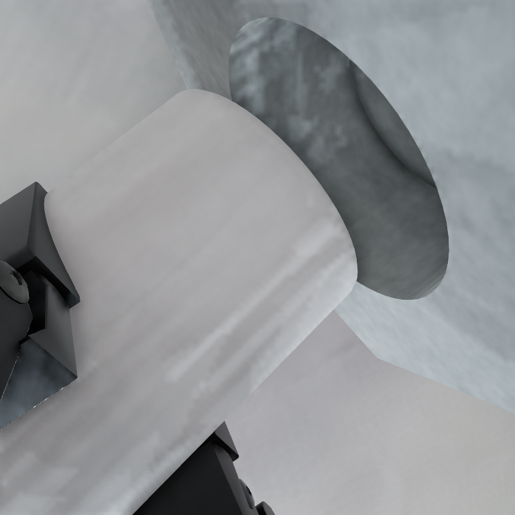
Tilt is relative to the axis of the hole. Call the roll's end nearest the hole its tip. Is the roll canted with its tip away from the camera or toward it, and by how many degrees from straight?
Tip away from the camera, 2°
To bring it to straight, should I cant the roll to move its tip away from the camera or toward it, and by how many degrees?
Tip toward the camera, 2°
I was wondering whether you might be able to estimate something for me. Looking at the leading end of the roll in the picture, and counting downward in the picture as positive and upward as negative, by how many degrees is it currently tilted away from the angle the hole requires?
-6°
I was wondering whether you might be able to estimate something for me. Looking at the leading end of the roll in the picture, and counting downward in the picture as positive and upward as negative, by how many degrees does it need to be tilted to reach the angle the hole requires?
+6°
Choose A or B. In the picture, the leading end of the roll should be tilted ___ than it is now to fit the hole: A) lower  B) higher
A
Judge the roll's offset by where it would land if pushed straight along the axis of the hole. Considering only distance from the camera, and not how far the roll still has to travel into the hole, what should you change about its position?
Move it closer to the camera
